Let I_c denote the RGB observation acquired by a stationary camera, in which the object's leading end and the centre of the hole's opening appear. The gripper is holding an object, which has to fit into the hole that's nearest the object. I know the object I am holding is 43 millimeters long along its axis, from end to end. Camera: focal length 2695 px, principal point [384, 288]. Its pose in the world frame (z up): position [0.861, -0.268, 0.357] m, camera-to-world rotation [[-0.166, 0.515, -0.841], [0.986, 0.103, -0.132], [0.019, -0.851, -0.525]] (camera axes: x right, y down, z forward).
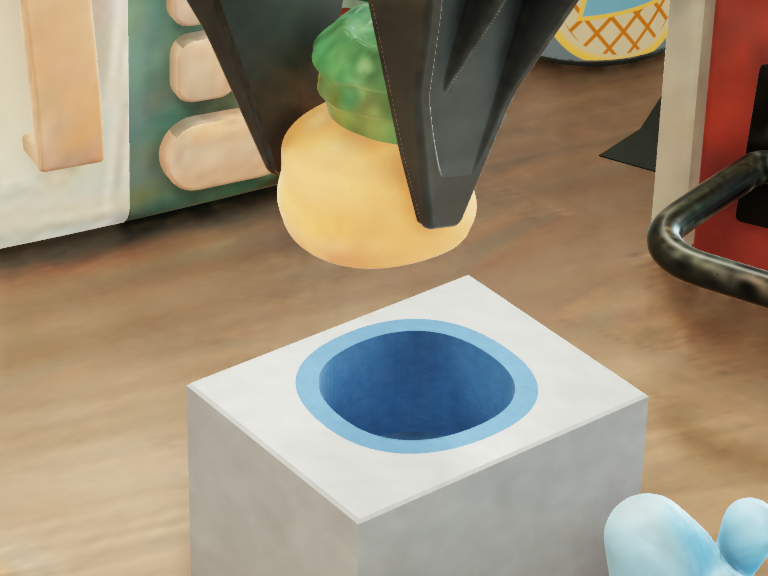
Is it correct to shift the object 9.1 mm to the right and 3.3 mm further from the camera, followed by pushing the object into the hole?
Yes. It's already straight, so go ahead.
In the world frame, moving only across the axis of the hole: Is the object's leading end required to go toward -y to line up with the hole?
no
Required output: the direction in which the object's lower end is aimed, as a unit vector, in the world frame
[0.02, -0.02, -1.00]
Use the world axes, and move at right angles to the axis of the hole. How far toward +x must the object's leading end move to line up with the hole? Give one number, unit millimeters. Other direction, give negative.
-4.6
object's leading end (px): [374, 223]
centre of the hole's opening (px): [416, 384]
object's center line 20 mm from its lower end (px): [378, 133]
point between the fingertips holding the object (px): [365, 199]
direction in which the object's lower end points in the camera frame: [-0.04, 0.86, 0.51]
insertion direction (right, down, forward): [-0.02, 0.85, 0.52]
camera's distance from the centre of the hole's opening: 55.4 cm
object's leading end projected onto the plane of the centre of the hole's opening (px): [371, 391]
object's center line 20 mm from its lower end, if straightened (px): [376, 134]
